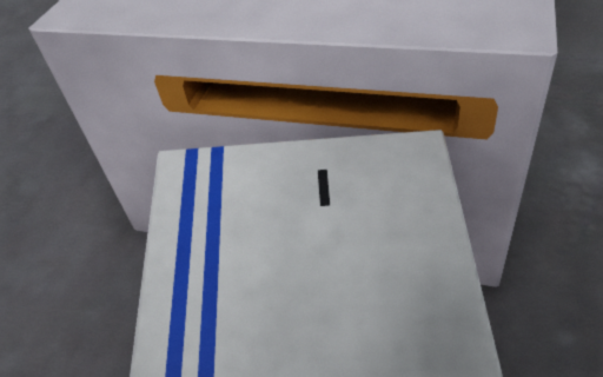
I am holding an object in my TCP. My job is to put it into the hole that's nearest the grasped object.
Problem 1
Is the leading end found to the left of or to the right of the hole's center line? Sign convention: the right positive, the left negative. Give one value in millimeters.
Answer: 1

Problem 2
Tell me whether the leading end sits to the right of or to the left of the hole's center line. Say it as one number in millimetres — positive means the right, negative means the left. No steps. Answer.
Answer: 1

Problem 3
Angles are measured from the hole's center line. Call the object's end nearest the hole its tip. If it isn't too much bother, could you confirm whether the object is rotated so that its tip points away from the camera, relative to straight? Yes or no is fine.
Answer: No

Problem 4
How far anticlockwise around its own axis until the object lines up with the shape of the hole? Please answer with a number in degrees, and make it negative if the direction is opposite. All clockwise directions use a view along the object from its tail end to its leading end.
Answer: 4.2

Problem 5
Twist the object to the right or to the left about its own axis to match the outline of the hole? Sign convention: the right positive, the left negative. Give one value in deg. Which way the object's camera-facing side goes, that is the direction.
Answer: -4.2

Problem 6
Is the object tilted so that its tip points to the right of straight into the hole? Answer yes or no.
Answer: no

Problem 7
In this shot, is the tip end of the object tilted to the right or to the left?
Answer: It's tilted to the left.

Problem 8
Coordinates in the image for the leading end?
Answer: (299, 144)

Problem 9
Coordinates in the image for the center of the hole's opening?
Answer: (312, 105)

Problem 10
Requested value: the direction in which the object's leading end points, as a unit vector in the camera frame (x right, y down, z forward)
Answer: [-0.04, -0.83, 0.55]

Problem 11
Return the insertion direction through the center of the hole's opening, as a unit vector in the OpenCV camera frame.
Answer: [0.27, -0.71, 0.65]

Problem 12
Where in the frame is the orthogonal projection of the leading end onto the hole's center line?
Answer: (297, 143)

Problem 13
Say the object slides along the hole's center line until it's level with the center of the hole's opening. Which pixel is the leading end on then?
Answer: (315, 106)
